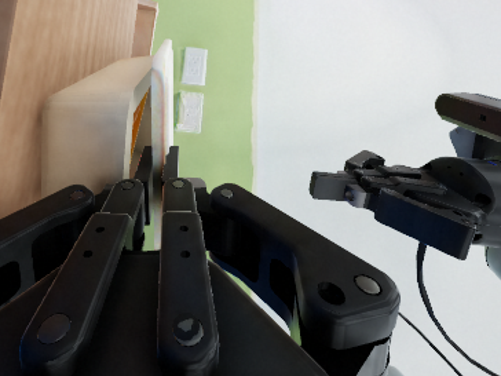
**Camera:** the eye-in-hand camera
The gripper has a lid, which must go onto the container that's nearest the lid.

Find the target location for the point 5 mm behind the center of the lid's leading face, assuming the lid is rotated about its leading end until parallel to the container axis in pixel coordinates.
[168, 122]
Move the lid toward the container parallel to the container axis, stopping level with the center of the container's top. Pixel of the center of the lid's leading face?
[150, 120]
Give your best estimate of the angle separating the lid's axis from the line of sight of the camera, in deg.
87.0 deg
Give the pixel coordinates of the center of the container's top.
[147, 140]
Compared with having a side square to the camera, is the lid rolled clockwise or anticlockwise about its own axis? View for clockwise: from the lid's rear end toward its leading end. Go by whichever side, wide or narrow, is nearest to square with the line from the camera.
anticlockwise
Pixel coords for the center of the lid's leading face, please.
[162, 122]
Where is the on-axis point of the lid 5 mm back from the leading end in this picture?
[168, 122]
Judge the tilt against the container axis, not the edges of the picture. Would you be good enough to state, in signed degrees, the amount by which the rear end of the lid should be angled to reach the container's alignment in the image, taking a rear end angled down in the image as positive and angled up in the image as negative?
+6.0°
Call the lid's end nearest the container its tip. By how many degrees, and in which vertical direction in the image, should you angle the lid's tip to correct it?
6.0° up
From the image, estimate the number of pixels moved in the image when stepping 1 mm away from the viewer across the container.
0.1
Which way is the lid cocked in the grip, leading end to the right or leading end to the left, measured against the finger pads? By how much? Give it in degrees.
Can't tell exactly from this view: somewhere between 115.0 deg left and 81.0 deg left. A closer look or another angle would help.
